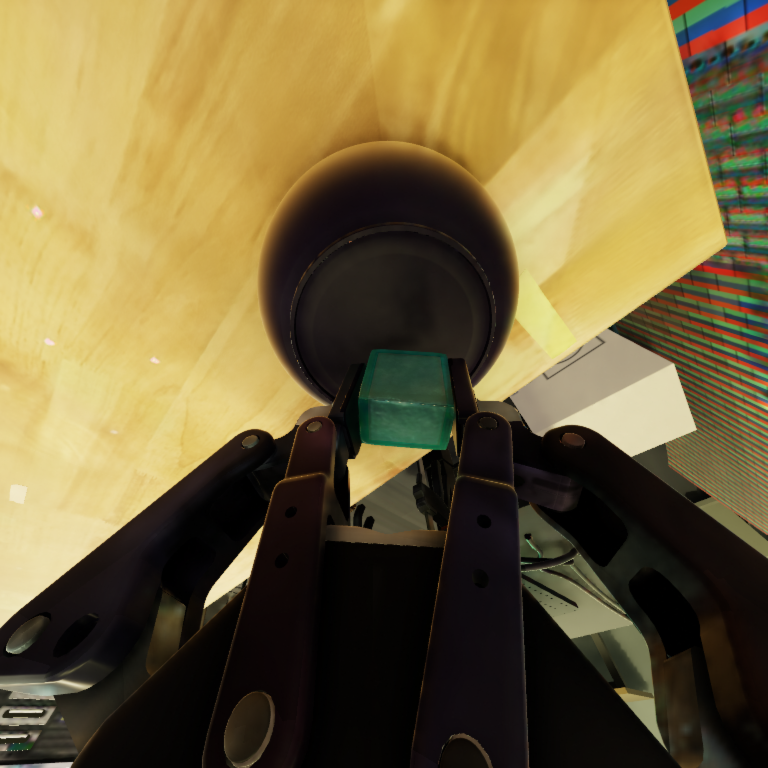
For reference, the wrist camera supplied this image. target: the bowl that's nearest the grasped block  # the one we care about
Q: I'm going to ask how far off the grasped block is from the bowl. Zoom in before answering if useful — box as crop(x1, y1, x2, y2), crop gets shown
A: crop(230, 150, 580, 500)
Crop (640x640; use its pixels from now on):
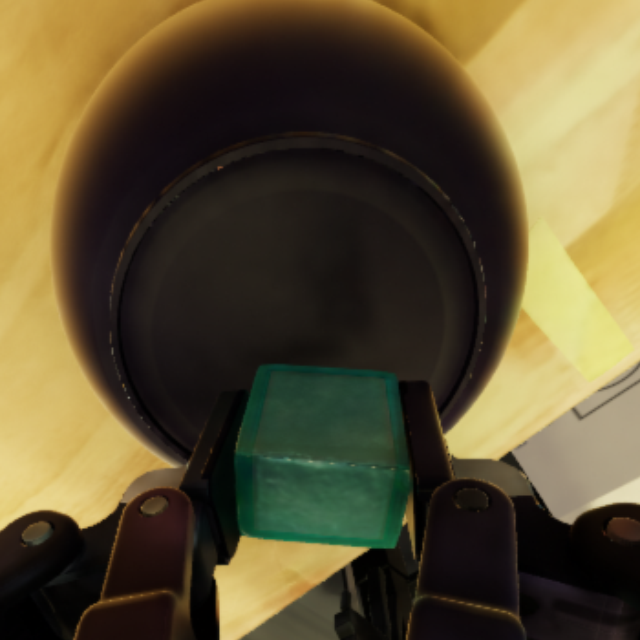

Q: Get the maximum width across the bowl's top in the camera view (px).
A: 359 px

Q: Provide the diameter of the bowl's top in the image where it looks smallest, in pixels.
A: 331 px

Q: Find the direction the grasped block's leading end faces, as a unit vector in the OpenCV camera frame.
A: [0.10, -0.58, 0.80]

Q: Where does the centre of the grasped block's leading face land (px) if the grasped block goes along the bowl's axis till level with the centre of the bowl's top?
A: [315, 368]

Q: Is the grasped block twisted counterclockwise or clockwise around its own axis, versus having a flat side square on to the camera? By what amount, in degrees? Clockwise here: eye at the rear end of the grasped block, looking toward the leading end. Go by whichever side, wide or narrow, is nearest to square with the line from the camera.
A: 0 degrees

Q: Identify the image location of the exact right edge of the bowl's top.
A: [477, 311]

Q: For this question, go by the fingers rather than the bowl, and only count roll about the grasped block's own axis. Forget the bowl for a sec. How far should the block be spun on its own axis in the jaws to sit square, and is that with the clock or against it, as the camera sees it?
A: 8 degrees against the clock

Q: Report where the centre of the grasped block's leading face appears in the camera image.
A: [324, 409]

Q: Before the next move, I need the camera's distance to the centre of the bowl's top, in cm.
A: 13.9 cm

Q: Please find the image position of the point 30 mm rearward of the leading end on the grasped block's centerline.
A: [320, 490]

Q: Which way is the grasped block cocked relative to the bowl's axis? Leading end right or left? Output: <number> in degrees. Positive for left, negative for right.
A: -9

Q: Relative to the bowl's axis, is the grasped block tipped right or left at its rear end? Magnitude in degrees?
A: left, 9 degrees

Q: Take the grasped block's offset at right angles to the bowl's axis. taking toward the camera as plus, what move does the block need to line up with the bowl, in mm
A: +7 mm

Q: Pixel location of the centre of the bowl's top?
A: [299, 349]
